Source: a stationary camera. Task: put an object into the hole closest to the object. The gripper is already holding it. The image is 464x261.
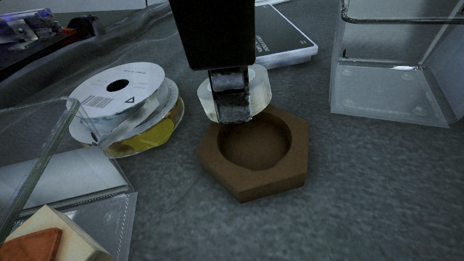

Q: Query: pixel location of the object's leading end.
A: (238,102)
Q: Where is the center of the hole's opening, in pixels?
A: (253,137)
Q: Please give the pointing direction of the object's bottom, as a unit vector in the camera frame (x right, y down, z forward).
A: [0.29, 0.76, 0.58]
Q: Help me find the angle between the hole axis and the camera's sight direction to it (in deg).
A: 42
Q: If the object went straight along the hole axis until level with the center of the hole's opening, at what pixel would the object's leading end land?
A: (239,112)
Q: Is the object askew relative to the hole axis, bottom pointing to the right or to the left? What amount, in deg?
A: 10 degrees right
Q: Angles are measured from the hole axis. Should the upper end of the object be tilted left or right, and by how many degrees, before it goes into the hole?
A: Right, 10 degrees
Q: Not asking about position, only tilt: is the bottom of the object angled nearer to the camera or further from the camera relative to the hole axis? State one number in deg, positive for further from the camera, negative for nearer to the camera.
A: -9
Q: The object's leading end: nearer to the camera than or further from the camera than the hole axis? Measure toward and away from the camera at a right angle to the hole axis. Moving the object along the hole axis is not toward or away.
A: further
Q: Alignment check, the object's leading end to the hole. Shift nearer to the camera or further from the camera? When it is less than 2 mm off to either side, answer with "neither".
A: nearer
